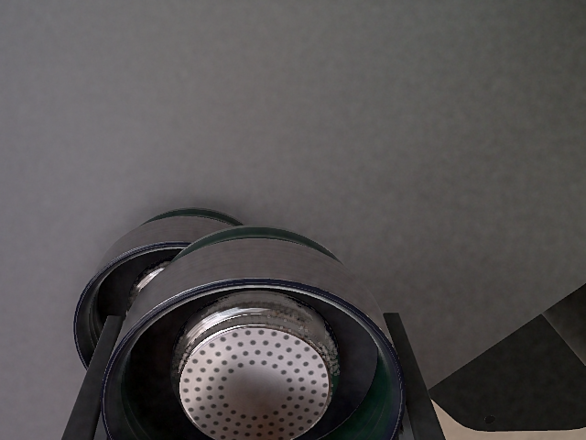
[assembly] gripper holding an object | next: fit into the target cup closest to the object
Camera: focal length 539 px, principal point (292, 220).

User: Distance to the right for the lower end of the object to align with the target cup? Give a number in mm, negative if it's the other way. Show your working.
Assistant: Leading end at (256, 318), target cup at (184, 339)
Gap along the axis ≈ 11.3 mm
Pushed straight in, it lands at (256, 297)
Its miss has a component of 66.6 px to the right
Scale that way ≈ 3.24 px/mm
Offset = 66.6 / 3.24 = 20.6 mm
Answer: -20.6
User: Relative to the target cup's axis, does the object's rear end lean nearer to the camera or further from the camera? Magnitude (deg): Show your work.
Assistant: Leading end at (256, 318)
30 mm back along its center line: (256, 390)
If it were straight, that would be at (255, 391)
The difference has a component of 1.0 px nearer to the camera
At about 3.36 px/mm, that's 1.0 / 3.36 = 0.3 mm
Its rear end leans asin(0.3 / 30) = 1° that way, so its leading end points further from the camera
Answer: 1 degree nearer
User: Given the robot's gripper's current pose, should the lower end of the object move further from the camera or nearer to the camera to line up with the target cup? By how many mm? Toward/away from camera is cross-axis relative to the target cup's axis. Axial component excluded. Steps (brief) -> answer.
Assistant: Leading end at (256, 318), target cup at (184, 339)
Gap along the axis ≈ 11.3 mm
Pushed straight in, it lands at (256, 297)
Its miss has a component of 48.9 px nearer to the camera
Scale that way ≈ 2.71 px/mm
Offset = 48.9 / 2.71 = 18.0 mm
Answer: 18.0 mm further
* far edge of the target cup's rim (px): (176, 417)
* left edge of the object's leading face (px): (151, 308)
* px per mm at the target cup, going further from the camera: 2.6
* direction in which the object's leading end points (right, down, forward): [-0.06, -0.40, 0.92]
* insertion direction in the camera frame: [-0.05, -0.40, 0.91]
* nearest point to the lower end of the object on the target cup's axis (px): (179, 362)
